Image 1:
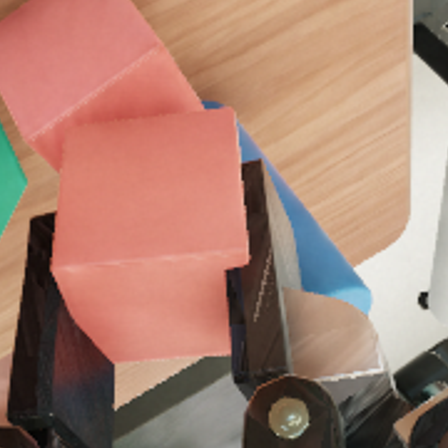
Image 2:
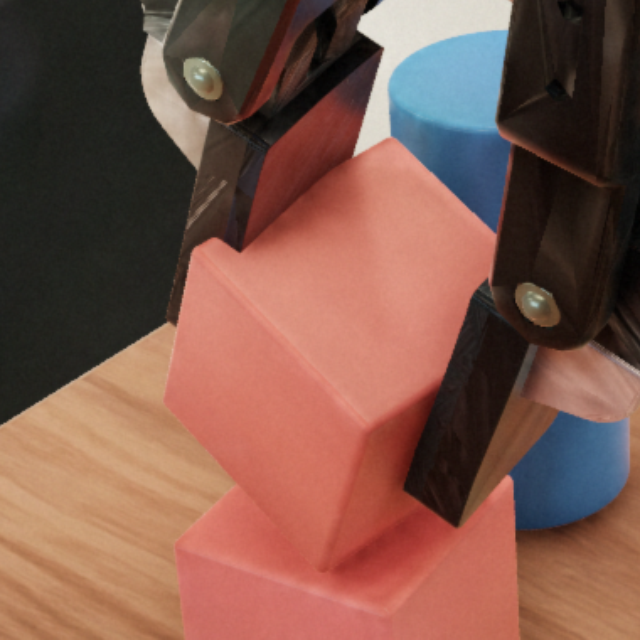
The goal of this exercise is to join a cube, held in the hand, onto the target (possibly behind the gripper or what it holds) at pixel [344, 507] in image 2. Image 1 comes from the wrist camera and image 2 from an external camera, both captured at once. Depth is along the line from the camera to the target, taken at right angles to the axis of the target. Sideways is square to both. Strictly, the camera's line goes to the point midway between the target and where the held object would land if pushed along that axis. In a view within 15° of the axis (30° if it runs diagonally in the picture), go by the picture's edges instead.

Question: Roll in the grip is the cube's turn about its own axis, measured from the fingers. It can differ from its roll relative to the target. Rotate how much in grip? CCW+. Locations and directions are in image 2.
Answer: +12.3°
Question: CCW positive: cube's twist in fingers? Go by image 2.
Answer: -12.3°
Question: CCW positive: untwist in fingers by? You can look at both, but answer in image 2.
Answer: +12.3°
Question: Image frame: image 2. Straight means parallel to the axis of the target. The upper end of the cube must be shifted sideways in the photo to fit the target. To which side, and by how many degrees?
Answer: Left, 12.5°
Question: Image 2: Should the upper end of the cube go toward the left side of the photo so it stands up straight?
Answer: Yes
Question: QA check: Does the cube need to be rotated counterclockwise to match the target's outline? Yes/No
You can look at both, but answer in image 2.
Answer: Yes
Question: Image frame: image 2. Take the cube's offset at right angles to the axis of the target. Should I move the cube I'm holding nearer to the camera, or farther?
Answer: I should move it nearer.
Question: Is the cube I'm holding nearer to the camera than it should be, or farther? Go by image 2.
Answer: It's farther than it should be.
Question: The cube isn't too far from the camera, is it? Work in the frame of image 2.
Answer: Yes, it is.
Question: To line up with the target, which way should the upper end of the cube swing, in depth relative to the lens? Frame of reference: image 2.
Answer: Away from the lens
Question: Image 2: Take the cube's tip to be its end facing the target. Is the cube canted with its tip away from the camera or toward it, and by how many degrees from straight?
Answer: Tip away from the camera, 22.2°
